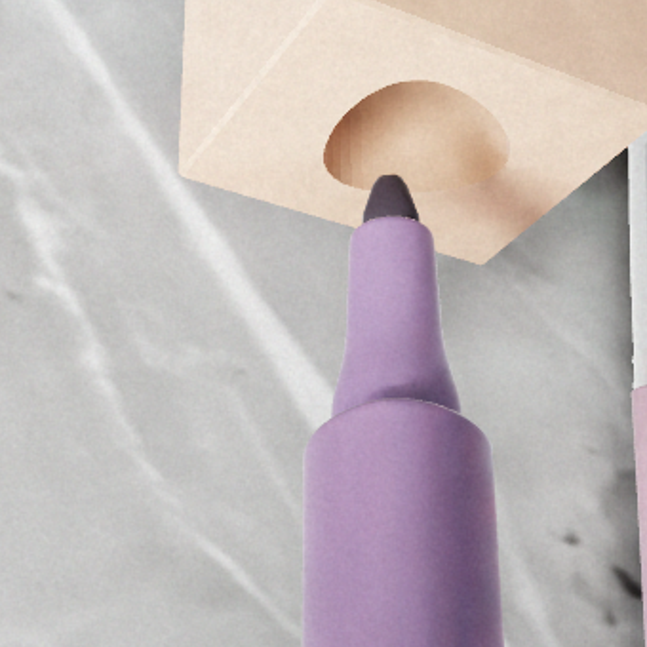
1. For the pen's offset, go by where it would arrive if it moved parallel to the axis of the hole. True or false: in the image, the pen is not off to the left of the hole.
False
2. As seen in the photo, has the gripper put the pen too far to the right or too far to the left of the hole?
It has put it too far to the left.
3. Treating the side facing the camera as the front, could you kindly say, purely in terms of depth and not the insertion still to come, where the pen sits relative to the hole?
In front of it
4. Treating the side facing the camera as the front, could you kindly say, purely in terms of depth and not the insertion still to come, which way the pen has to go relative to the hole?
Toward the back
